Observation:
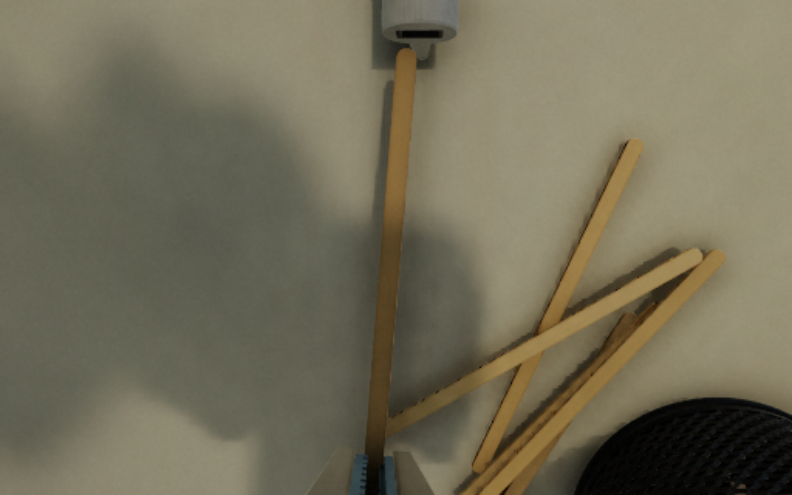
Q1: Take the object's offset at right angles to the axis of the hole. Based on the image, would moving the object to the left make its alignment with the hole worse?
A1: Yes
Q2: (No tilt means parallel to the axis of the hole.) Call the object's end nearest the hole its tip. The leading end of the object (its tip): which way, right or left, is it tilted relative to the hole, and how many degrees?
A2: Right, 4°
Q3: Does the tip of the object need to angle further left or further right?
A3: Further left
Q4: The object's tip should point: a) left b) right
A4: a
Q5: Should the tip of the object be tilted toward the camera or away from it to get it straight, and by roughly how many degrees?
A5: Toward the camera, 4°
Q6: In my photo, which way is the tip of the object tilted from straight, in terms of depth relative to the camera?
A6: Away from the camera
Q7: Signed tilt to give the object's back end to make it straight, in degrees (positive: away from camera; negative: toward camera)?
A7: +4°
